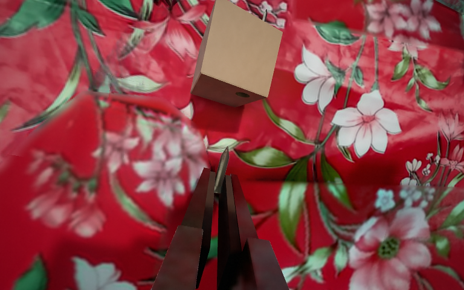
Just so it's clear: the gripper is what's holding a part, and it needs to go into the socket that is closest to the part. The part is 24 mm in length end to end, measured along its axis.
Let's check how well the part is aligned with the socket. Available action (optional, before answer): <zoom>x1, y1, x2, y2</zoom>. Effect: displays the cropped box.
<zoom>130, 60, 300, 230</zoom>
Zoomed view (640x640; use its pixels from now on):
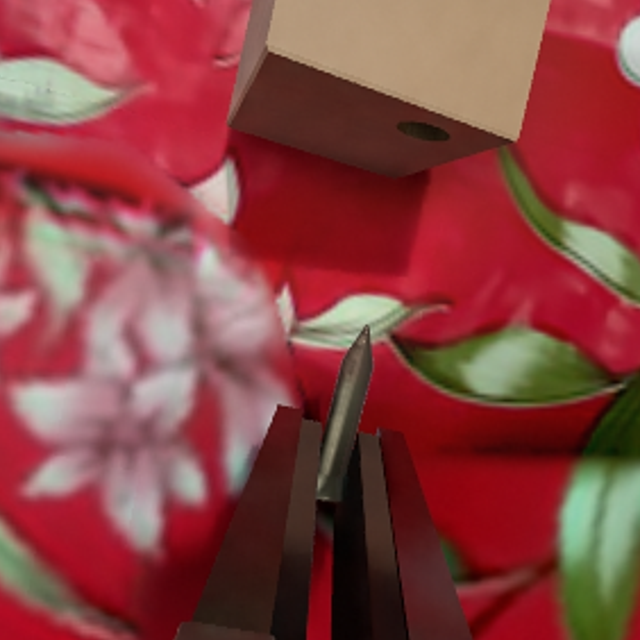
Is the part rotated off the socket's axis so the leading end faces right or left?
right
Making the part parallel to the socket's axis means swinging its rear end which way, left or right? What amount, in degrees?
2° right
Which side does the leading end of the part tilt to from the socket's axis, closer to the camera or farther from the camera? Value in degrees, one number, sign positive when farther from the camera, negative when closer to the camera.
-1
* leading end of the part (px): (367, 325)
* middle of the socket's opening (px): (423, 131)
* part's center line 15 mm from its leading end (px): (341, 428)
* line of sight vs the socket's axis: 74°
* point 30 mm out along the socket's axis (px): (375, 344)
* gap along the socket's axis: 27.6 mm
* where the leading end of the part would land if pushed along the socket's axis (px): (411, 130)
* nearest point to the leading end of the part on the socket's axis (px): (379, 327)
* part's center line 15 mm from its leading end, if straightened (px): (344, 429)
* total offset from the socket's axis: 1.7 mm
